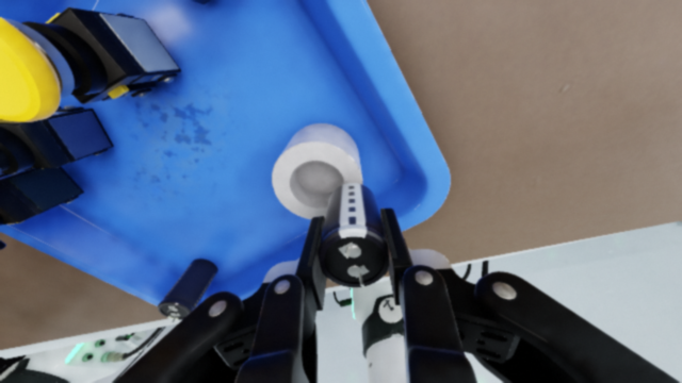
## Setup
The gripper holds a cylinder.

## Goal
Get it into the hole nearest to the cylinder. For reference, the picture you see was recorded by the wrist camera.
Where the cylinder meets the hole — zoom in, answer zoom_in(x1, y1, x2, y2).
zoom_in(220, 140, 430, 350)
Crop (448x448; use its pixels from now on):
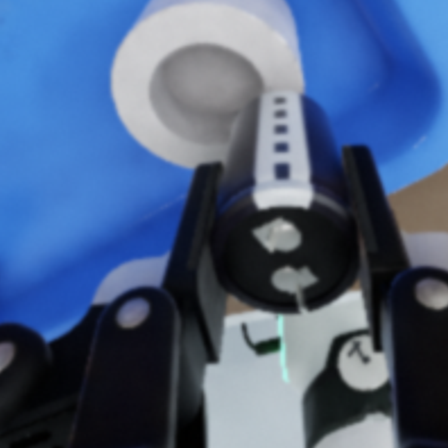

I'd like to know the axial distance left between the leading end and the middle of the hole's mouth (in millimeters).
8.3

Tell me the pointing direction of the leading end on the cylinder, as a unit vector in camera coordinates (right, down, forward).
[0.04, -0.39, 0.92]

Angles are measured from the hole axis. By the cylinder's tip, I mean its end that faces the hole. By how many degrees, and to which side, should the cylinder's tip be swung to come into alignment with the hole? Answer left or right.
2 degrees, left

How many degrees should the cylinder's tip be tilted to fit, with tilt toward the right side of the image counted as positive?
-2°

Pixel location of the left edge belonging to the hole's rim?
[148, 93]

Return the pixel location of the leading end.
[282, 137]

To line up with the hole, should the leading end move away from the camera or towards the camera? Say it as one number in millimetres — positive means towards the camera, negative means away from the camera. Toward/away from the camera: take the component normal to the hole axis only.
6.8

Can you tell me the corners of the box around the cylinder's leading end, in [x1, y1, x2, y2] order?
[231, 89, 333, 180]

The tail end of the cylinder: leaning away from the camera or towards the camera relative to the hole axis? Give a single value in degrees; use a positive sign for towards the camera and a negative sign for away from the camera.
9

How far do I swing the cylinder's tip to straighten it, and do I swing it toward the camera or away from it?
9°, toward the camera

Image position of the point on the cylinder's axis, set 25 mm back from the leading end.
[283, 182]
